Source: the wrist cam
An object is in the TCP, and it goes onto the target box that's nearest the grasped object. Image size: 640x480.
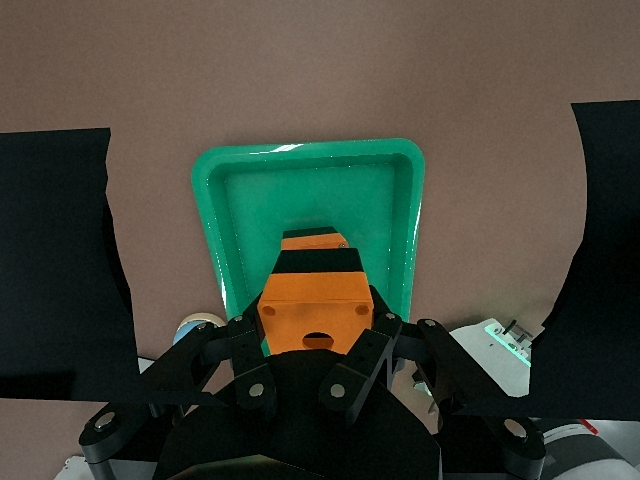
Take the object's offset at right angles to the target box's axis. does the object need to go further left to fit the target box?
yes

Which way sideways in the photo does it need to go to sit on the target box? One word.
left

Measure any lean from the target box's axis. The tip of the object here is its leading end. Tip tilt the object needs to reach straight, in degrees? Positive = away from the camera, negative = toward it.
+7°

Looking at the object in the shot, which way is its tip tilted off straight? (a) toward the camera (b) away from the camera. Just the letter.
a

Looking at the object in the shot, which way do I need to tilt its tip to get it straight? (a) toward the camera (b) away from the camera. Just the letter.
b

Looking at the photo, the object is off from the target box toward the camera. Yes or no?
Yes

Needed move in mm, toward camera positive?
-7.5 mm

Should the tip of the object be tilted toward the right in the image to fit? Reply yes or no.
no
